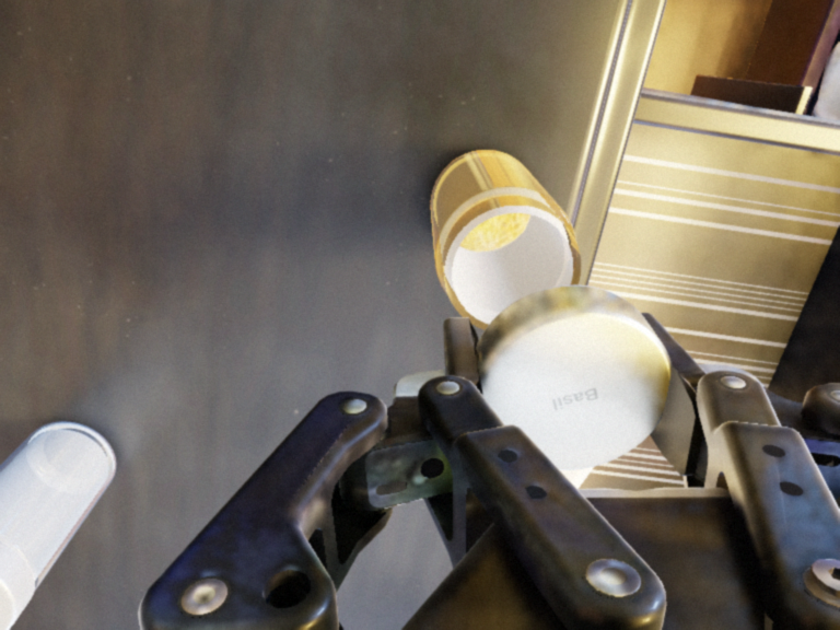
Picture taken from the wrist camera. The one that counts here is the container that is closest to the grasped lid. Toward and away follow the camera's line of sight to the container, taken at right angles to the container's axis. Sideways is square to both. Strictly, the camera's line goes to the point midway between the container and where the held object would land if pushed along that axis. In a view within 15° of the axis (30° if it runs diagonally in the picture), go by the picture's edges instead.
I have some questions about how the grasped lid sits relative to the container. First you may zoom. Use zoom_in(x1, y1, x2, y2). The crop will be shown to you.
zoom_in(350, 70, 820, 540)
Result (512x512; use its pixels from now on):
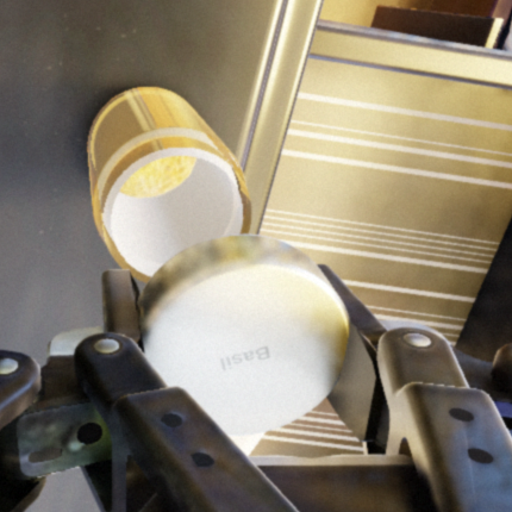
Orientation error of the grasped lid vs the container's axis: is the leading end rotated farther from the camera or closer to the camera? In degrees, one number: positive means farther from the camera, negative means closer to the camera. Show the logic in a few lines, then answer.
Leading end at x=231, y=322
10 mm back along its center line: x=241, y=348
If it were straight, that would be at x=241, y=345
The difference has a component of 3.0 px farther from the camera
At about 4.05 px/mm, that's 3.0 / 4.05 = 0.7 mm
Its back end leans asin(0.7 / 10) = 4° that way, so its leading end points closer to the camera
=> -4
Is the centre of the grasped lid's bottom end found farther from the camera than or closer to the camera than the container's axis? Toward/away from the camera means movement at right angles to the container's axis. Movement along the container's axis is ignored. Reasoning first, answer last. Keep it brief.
Leading end at x=231, y=322, container at x=171, y=206
Gap along the axis ≈ 44.9 mm
Pushed straight on, it lands at x=196, y=246
Its miss has a component of 47.0 px farther from the camera
Scale that way ≈ 3.29 px/mm
Offset = 47.0 / 3.29 = 14.3 mm
=> Farther
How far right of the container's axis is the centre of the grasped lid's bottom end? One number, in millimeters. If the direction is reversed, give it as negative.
2.0
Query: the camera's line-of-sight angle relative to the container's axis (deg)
20
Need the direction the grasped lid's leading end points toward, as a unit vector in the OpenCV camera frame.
[-0.01, -0.48, 0.88]
